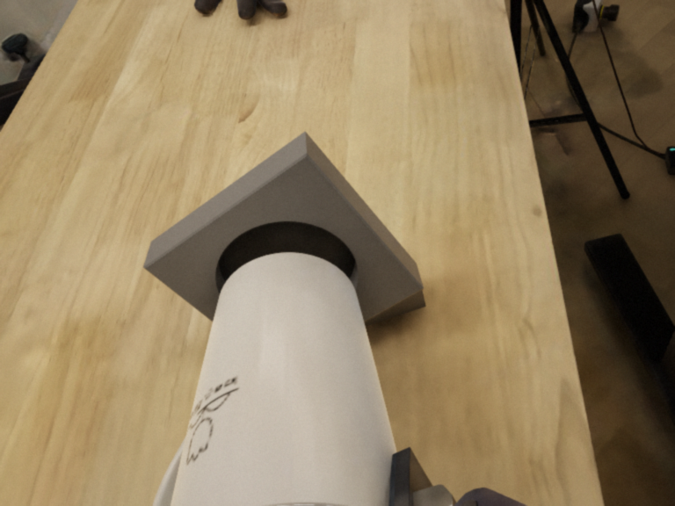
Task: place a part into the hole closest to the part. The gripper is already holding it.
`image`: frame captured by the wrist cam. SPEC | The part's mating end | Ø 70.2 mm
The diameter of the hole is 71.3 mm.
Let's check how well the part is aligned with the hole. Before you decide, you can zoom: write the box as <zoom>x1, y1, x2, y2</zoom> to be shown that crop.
<zoom>40, 126, 420, 506</zoom>
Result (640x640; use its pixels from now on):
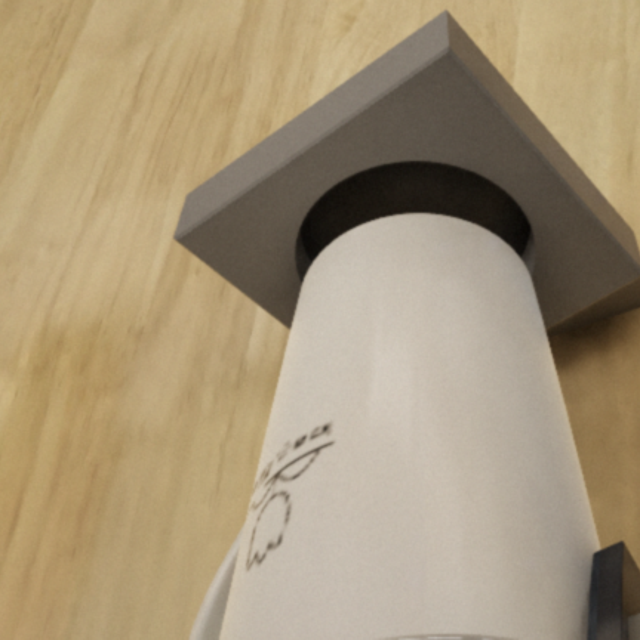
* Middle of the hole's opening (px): (416, 259)
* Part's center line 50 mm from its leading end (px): (420, 432)
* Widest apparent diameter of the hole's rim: 240 px
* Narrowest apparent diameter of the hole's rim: 182 px
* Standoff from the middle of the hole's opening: 8 mm
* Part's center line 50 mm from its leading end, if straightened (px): (419, 431)
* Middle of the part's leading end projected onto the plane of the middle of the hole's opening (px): (418, 279)

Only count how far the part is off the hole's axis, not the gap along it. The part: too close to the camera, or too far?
Too far

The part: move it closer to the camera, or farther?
Closer
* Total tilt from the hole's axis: 0°
